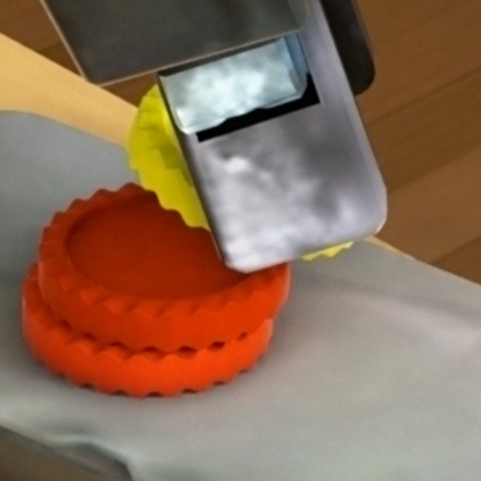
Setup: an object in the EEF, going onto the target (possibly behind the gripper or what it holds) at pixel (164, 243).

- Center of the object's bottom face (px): [243, 184]
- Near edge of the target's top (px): [162, 312]
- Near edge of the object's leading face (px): [242, 252]
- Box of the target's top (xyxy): [39, 178, 289, 311]
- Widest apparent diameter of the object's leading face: 252 px
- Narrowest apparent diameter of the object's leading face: 123 px
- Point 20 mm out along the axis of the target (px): [166, 108]
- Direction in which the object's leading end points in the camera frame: [-0.37, 0.80, 0.48]
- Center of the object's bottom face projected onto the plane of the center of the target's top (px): [241, 239]

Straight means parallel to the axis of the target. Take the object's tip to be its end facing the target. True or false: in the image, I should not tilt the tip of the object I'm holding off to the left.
True

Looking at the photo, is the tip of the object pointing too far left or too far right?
It's pointing too far left.

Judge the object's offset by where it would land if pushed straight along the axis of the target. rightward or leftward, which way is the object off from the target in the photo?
rightward

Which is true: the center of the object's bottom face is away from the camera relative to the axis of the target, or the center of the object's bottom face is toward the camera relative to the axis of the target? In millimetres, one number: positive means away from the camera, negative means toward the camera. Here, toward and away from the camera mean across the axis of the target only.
1.3

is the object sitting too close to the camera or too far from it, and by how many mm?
too far from the camera, 1.3 mm
